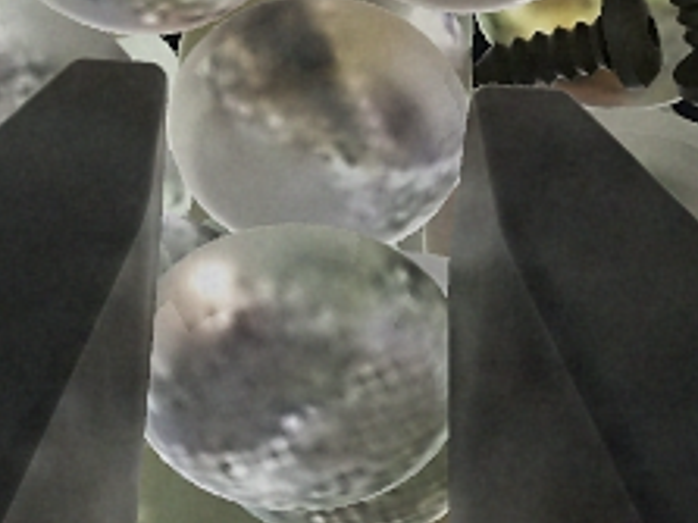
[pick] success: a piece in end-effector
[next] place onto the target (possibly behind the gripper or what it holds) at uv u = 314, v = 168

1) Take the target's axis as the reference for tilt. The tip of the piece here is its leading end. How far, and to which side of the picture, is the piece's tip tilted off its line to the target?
3° to the left
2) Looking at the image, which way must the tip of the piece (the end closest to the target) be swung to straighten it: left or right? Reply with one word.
right
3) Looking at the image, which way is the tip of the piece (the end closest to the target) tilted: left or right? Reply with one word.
left
